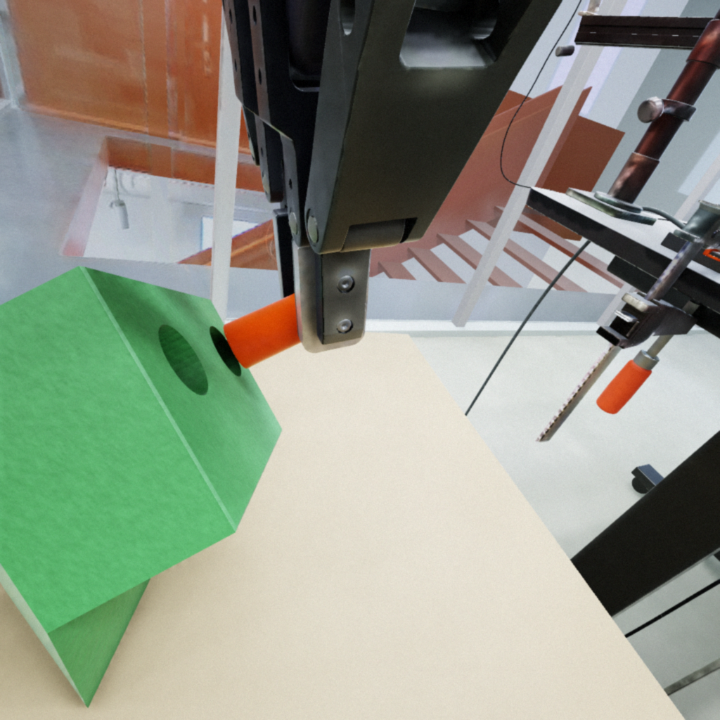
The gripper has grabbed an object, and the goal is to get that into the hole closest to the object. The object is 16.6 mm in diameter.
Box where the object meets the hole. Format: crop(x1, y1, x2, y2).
crop(170, 270, 290, 390)
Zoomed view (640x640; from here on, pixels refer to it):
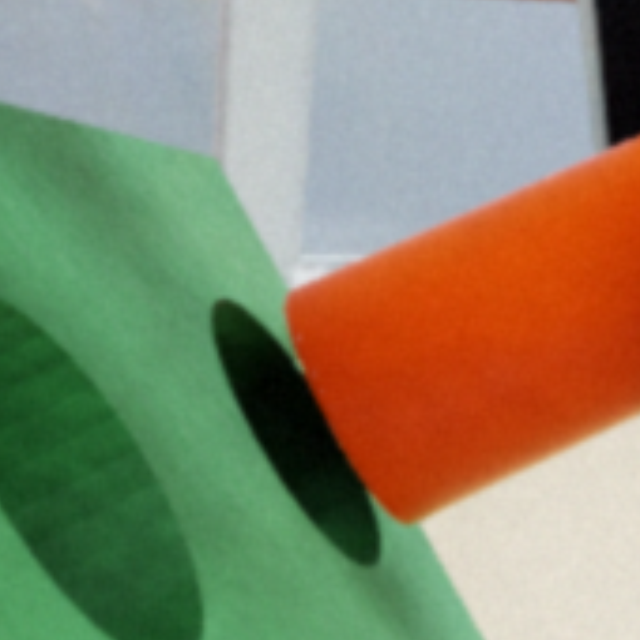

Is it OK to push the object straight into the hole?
No. Swing the object's rear end 2.4° toward the top of the picture and 3.3° nearer to the camera, pivoting on its leading end. Then slide it straight in.
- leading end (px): [345, 411]
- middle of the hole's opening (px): [299, 433]
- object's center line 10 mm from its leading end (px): [490, 344]
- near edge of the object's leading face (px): [325, 422]
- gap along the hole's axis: 3 mm
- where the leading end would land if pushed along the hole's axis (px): [300, 434]
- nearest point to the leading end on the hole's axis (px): [345, 410]
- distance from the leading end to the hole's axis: 0 mm
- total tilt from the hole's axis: 4.1°
